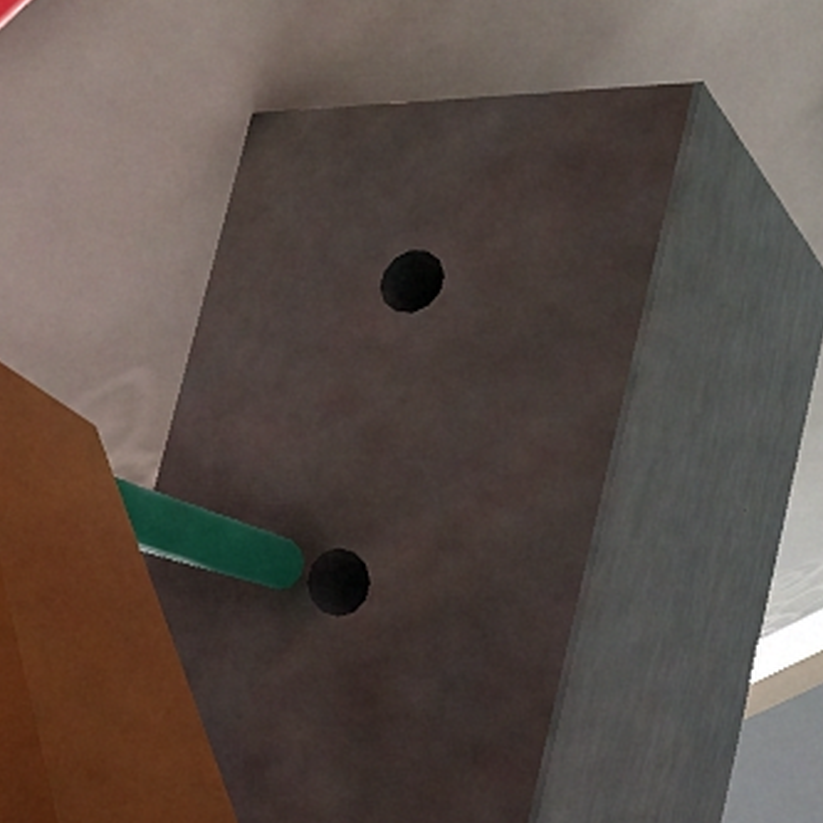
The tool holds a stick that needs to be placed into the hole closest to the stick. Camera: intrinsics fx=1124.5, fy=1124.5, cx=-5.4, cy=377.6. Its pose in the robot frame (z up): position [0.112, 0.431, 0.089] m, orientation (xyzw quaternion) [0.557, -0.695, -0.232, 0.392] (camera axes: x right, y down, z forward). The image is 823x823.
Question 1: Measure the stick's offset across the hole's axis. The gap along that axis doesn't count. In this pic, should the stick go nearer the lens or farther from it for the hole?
Nearer
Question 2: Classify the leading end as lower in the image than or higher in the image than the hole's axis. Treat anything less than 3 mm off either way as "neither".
neither
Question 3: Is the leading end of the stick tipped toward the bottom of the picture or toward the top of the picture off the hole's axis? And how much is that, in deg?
down, 1.2°
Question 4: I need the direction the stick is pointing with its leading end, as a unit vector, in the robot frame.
[-0.78, -0.63, -0.03]
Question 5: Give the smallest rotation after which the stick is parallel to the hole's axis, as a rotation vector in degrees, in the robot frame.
[-1, 1, 4]
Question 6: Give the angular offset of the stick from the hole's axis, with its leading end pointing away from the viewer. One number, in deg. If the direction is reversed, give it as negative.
3.8
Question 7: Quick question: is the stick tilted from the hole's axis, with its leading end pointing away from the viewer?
yes
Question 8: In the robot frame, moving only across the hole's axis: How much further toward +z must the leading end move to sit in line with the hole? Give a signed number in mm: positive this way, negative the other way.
4.4
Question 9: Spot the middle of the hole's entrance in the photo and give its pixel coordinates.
[338, 582]
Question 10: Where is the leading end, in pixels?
[281, 563]
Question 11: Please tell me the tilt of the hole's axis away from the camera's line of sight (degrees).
29.0°
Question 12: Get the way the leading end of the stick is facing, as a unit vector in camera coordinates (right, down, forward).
[0.65, 0.27, 0.71]
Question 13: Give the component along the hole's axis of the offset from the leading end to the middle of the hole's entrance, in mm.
0.6 mm
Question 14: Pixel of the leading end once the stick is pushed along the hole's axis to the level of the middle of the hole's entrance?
[284, 564]
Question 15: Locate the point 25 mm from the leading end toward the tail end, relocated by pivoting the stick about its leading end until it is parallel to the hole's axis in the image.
[120, 520]
